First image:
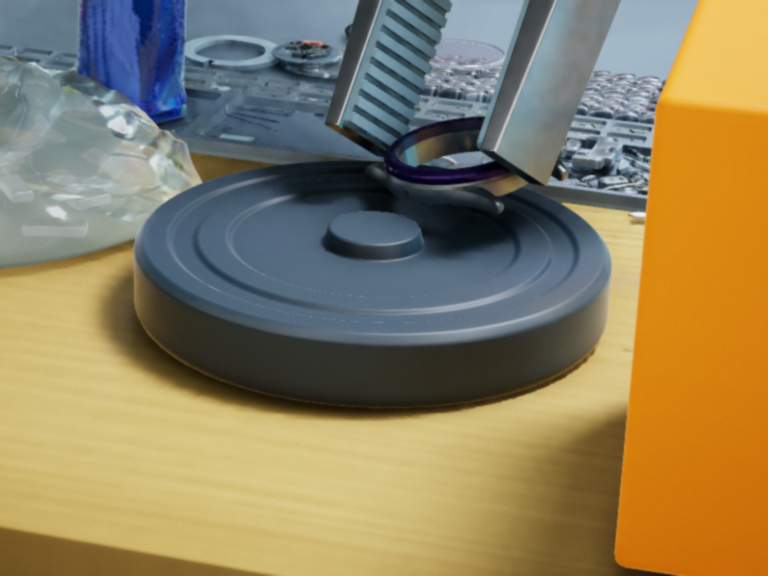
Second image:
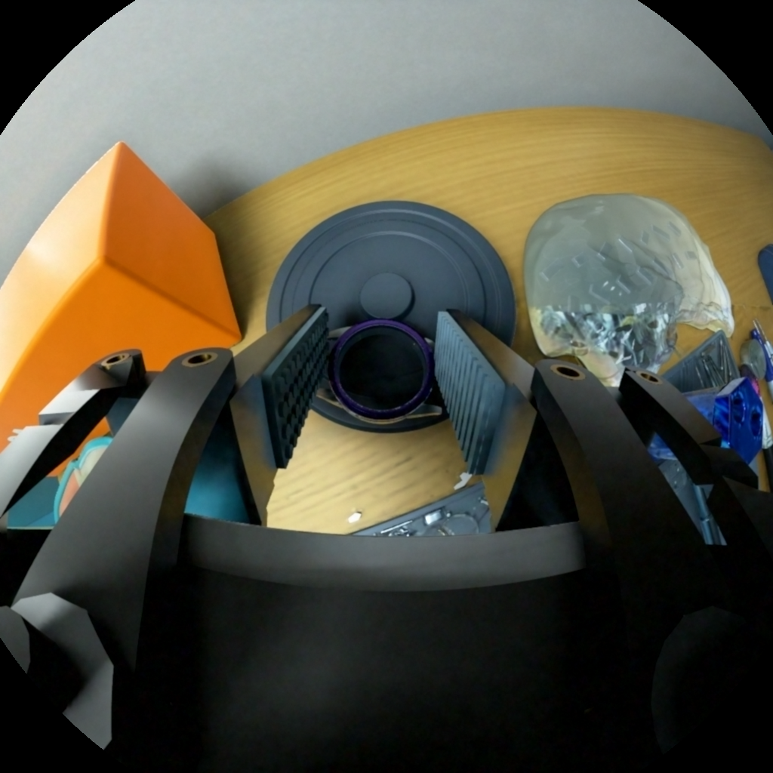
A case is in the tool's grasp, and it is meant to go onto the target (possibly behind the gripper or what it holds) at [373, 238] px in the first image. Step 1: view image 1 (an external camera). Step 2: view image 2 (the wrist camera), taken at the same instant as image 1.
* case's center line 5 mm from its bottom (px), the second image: x=381, y=369

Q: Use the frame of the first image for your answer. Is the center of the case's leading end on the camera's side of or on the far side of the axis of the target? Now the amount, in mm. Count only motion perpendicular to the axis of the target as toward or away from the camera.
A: far side, 26.7 mm

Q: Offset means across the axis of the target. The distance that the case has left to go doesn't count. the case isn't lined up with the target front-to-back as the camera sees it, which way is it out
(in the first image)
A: back, away from the camera
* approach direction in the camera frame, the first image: [-0.04, 0.92, 0.39]
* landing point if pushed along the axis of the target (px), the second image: x=383, y=376
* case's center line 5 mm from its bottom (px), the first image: x=462, y=161
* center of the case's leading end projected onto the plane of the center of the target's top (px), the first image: x=463, y=203
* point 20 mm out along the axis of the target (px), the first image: x=376, y=159

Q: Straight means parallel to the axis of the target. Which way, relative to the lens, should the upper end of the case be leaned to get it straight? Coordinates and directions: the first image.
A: Away from the lens

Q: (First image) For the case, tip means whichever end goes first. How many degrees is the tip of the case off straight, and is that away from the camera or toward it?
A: 2°, away from the camera
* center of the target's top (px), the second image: x=386, y=297
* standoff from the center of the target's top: 6.3 mm
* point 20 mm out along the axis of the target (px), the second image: x=381, y=275
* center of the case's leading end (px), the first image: x=465, y=179

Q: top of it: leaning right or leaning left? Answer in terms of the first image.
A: left

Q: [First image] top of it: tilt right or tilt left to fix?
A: right
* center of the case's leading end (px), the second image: x=381, y=373
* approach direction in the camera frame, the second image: [0.09, 0.14, 0.99]
